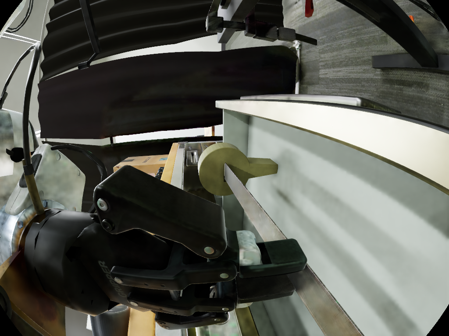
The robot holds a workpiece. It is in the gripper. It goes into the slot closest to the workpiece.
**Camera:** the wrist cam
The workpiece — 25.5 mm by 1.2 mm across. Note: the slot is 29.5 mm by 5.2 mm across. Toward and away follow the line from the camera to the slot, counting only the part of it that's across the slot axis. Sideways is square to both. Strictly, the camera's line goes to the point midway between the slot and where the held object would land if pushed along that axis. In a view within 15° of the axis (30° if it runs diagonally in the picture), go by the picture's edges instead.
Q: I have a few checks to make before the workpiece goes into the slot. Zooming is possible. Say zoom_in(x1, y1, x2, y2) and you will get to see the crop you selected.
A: zoom_in(190, 120, 290, 220)
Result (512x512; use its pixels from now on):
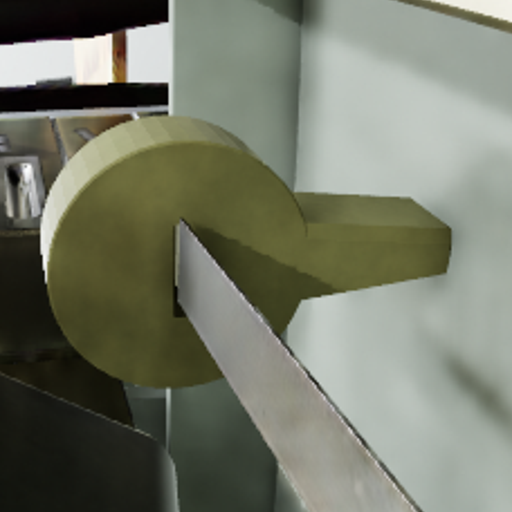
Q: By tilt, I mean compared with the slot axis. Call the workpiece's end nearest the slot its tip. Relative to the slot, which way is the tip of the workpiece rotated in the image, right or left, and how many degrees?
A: Left, 3 degrees
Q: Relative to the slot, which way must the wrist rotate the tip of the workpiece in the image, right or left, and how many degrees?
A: Right, 3 degrees
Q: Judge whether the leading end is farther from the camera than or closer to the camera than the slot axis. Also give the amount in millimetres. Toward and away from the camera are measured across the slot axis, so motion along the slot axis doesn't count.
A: 5 mm closer
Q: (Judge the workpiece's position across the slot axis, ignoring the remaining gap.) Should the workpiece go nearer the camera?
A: No
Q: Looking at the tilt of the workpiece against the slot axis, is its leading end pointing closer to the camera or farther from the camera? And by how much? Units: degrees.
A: 1° farther
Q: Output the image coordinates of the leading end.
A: (180, 259)
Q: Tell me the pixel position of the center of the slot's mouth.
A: (182, 271)
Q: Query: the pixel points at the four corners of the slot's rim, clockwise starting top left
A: (173, 224), (191, 223), (190, 316), (173, 317)
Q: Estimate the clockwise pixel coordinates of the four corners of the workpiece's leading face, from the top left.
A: (179, 217), (183, 217), (181, 300), (177, 301)
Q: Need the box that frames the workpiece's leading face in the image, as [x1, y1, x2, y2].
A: [177, 217, 183, 301]
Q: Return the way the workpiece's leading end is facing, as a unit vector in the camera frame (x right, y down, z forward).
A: [-0.23, -0.32, 0.92]
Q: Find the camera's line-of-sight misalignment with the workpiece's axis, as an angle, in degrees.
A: 24
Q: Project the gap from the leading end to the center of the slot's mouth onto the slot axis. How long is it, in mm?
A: 3 mm
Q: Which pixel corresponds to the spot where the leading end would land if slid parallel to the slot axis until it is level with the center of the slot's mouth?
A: (178, 255)
